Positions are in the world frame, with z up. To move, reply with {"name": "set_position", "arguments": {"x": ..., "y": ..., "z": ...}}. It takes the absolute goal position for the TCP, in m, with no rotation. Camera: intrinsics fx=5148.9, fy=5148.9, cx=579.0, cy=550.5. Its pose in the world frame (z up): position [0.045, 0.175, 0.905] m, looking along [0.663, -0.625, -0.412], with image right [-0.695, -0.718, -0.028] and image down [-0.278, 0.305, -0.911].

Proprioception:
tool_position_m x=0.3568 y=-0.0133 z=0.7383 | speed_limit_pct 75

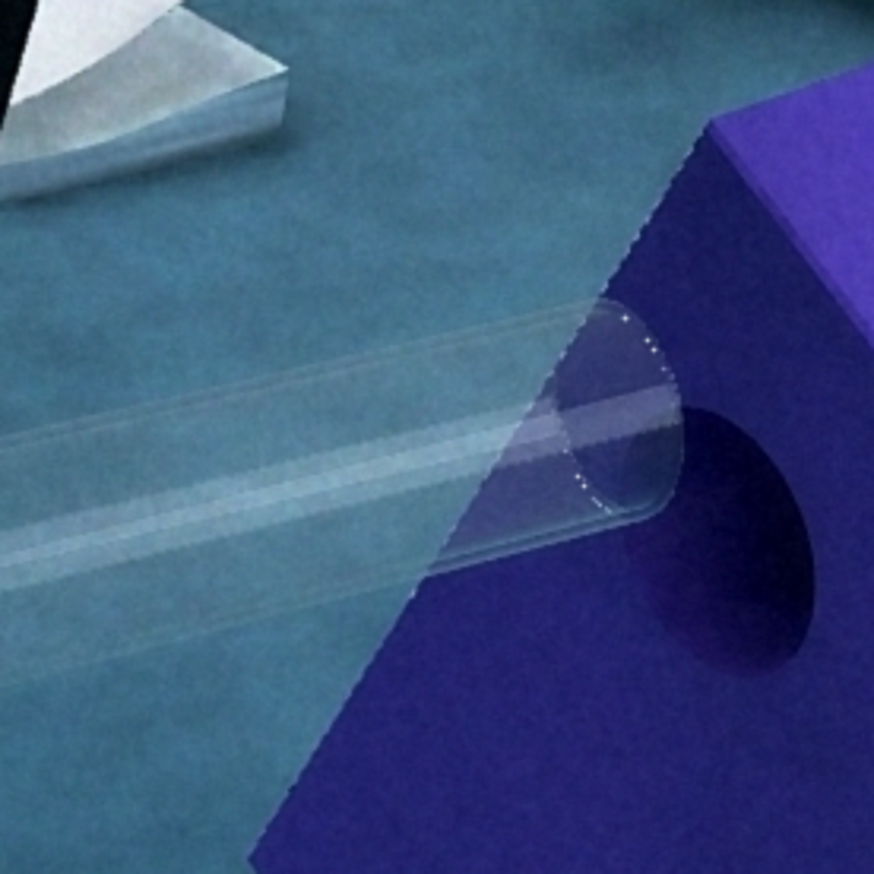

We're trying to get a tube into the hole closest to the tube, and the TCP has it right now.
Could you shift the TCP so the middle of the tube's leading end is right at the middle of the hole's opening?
{"name": "set_position", "arguments": {"x": 0.3522, "y": -0.0202, "z": 0.7246}}

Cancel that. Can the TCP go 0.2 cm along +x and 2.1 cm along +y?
{"name": "set_position", "arguments": {"x": 0.3588, "y": 0.0077, "z": 0.7383}}
